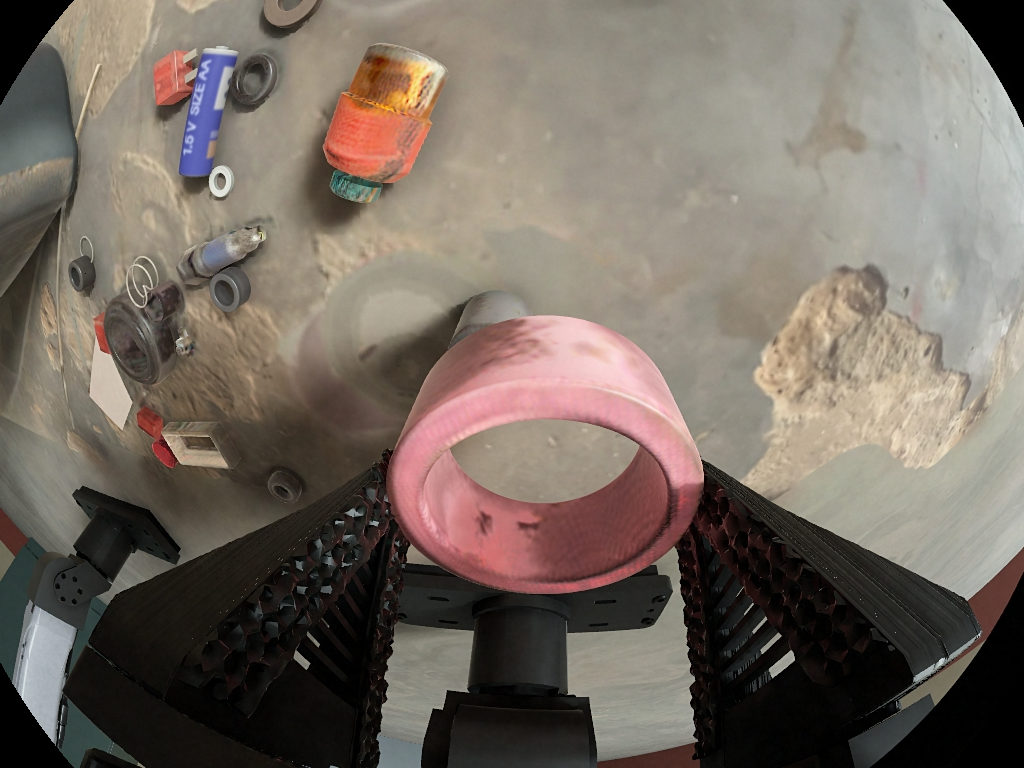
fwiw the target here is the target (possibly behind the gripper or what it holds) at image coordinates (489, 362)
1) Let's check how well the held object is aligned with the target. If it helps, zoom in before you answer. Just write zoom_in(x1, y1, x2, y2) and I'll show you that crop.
zoom_in(370, 260, 780, 670)
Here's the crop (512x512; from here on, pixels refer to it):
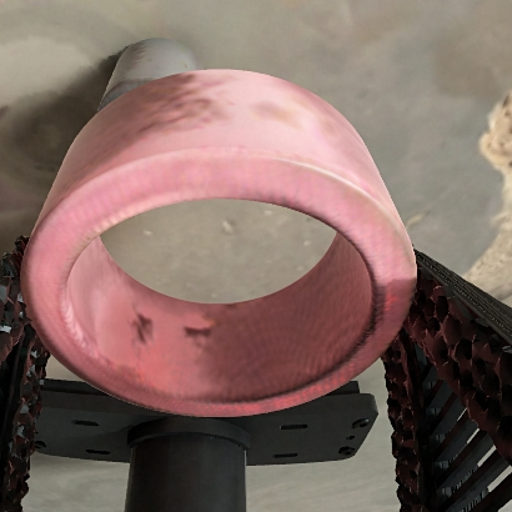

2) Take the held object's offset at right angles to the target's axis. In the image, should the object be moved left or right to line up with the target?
Left

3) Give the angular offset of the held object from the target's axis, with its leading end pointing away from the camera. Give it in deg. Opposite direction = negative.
1

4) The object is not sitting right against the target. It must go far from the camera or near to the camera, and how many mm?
Near to the camera, by 6 mm.
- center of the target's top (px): (149, 127)
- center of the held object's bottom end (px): (217, 219)
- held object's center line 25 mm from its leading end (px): (218, 307)
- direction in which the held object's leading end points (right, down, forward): [0.06, -0.53, 0.85]
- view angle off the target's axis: 31°
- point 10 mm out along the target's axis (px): (145, 148)
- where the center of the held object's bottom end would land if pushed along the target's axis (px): (216, 153)
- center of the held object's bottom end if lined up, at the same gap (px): (137, 189)
